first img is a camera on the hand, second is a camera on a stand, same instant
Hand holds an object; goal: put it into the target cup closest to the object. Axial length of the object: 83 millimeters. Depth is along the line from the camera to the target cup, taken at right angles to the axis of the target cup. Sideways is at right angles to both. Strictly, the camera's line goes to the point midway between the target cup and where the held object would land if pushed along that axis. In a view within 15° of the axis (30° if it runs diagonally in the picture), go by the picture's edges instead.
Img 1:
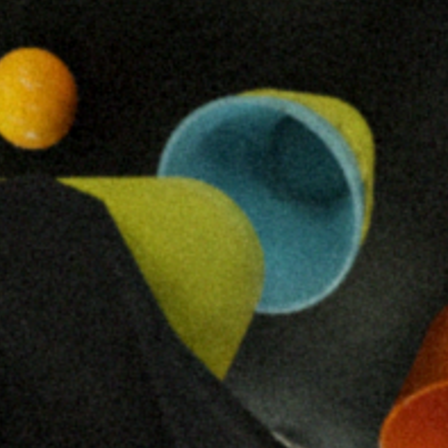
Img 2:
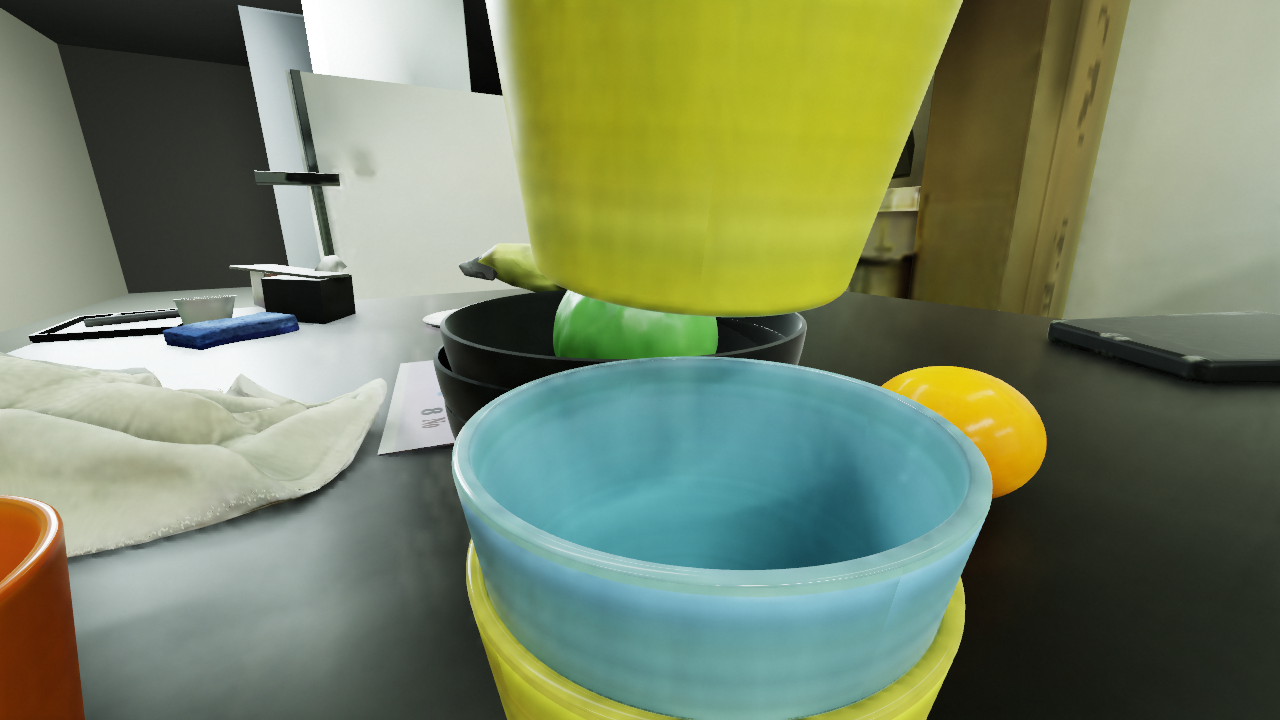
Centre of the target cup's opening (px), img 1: [248, 213]
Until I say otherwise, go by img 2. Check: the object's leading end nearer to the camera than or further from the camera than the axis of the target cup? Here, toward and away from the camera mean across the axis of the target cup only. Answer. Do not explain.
Further
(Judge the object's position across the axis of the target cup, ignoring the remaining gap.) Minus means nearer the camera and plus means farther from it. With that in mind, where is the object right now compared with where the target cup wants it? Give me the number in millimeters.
+15.2 mm
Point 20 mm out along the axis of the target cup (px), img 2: [706, 297]
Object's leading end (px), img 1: [184, 261]
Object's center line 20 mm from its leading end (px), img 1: [150, 283]
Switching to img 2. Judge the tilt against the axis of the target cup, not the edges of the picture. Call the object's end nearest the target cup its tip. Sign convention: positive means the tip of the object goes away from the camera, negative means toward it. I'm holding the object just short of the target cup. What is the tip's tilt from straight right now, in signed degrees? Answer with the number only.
9
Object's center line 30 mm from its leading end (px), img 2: [705, 82]
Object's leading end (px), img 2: [687, 269]
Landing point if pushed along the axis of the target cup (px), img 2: [685, 388]
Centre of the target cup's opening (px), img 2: [703, 418]
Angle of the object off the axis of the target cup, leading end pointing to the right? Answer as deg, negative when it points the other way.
-5
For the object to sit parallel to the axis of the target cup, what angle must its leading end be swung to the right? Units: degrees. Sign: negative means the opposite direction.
5
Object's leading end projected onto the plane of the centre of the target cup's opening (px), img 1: [219, 234]
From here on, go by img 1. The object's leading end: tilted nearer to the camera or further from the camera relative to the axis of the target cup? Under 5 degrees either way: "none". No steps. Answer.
Further
